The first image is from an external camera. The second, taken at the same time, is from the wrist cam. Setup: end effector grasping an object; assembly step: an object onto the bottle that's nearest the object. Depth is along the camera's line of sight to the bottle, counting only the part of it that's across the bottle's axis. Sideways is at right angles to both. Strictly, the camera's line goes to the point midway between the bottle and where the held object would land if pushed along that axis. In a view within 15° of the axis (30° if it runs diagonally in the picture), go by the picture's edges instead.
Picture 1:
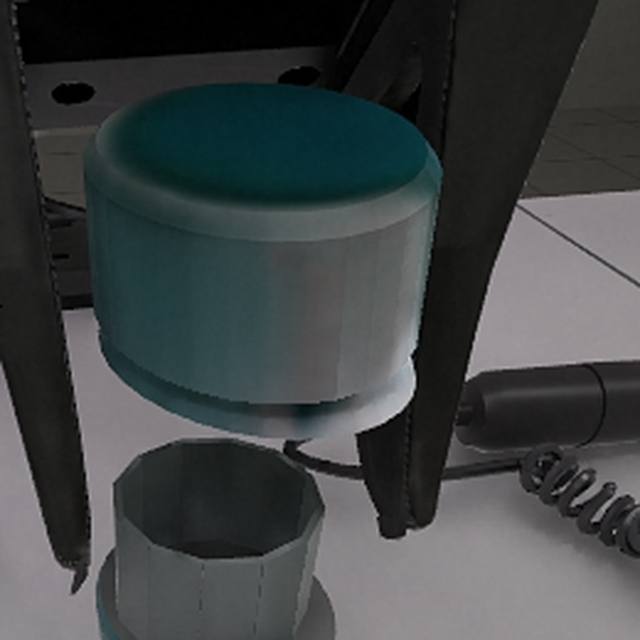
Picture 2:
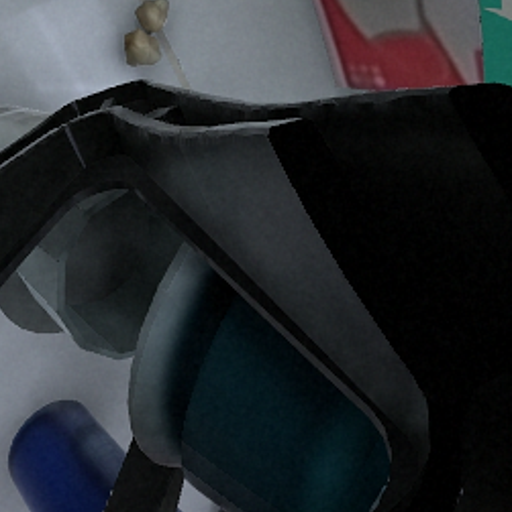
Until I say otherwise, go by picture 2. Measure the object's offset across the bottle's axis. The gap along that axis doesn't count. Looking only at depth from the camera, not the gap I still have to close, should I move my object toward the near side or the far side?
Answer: Toward the far side.

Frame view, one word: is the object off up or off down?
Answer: up

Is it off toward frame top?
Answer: Yes
